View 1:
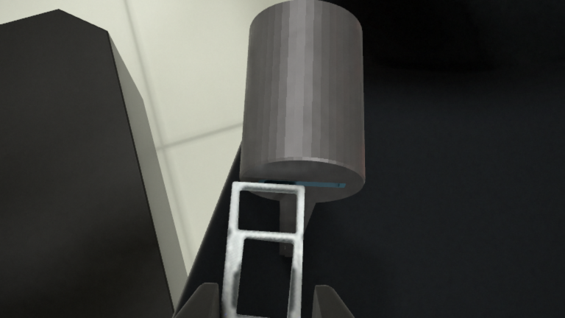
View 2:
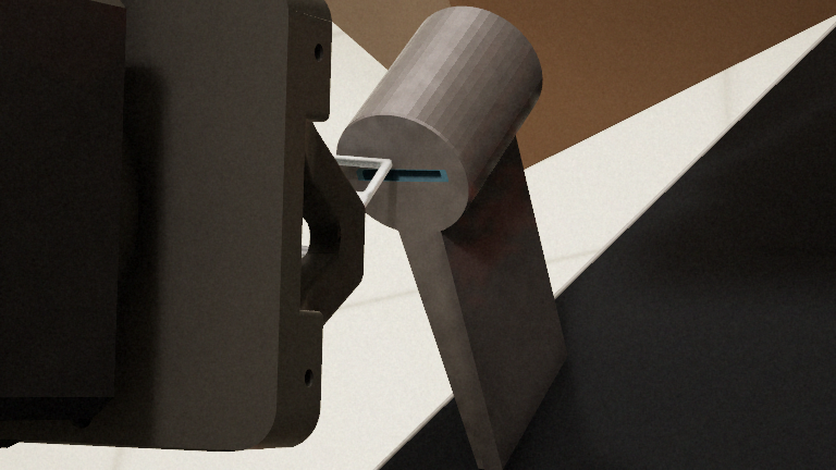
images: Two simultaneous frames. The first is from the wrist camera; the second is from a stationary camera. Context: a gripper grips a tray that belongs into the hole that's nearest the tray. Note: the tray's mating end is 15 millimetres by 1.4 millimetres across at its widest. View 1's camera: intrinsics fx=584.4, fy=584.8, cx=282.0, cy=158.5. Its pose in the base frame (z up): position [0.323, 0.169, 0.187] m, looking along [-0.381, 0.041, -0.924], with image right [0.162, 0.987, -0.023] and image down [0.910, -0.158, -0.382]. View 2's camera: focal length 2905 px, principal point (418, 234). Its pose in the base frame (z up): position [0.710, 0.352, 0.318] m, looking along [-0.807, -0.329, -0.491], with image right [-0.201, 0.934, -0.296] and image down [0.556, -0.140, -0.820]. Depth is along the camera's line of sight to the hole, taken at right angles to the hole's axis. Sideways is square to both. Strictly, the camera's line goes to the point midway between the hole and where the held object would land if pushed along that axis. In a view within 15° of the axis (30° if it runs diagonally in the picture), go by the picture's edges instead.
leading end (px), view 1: (268, 183)
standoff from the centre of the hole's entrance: 2.1 mm

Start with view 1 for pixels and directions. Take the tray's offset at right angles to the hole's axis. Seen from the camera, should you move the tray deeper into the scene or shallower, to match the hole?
Deeper

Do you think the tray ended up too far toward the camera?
Yes
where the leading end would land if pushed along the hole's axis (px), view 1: (269, 173)
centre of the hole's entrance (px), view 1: (301, 183)
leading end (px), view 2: (355, 158)
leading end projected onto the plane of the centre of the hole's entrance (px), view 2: (360, 152)
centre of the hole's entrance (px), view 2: (401, 175)
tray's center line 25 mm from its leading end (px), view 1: (262, 310)

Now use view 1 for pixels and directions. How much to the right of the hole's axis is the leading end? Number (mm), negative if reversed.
-6.9

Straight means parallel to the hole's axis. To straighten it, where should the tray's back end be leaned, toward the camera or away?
It should be leaned toward the camera.

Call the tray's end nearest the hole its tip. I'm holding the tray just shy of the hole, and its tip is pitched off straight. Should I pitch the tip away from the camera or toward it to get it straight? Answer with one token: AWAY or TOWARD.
AWAY
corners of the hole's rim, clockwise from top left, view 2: (361, 169), (439, 170), (442, 181), (364, 180)

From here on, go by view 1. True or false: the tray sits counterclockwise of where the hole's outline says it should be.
False.

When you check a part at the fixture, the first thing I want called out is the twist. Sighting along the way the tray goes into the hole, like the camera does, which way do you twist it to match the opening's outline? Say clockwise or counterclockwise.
counterclockwise

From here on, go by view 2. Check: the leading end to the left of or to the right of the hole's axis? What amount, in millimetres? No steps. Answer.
left, 8.5 mm

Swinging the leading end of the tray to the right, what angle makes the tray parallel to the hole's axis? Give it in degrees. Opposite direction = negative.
1

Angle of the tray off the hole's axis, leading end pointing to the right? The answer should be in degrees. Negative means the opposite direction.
-1
